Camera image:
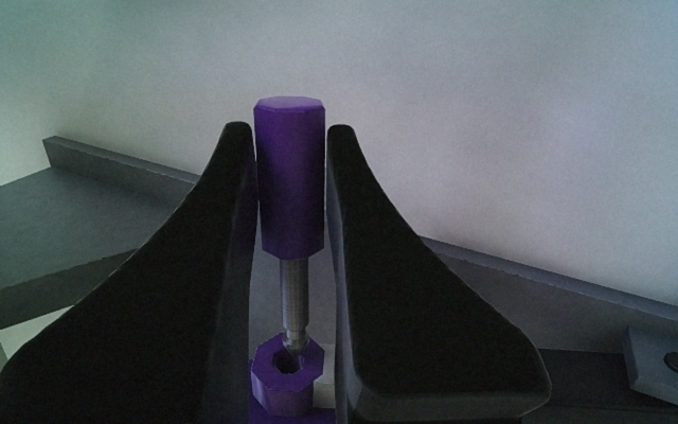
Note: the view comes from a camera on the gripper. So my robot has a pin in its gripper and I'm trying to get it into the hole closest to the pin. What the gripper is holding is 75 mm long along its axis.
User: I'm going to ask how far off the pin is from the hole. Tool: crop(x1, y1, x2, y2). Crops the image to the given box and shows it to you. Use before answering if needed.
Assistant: crop(220, 290, 340, 410)
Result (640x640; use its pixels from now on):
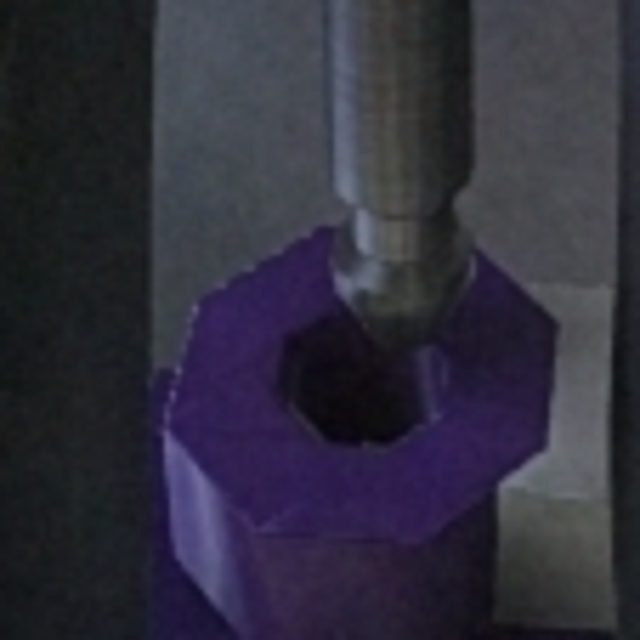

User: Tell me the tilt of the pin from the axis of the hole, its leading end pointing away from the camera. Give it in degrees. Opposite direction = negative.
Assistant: -4

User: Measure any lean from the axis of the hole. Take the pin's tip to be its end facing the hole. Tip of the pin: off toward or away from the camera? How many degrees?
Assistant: Toward, 4°
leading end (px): (405, 327)
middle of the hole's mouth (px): (368, 374)
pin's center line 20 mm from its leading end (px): (398, 44)
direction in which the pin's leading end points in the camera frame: [-0.03, 0.90, 0.43]
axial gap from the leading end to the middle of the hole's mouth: 3.5 mm
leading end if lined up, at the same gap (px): (367, 332)
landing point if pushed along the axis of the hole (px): (406, 369)
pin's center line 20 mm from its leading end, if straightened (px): (400, 61)
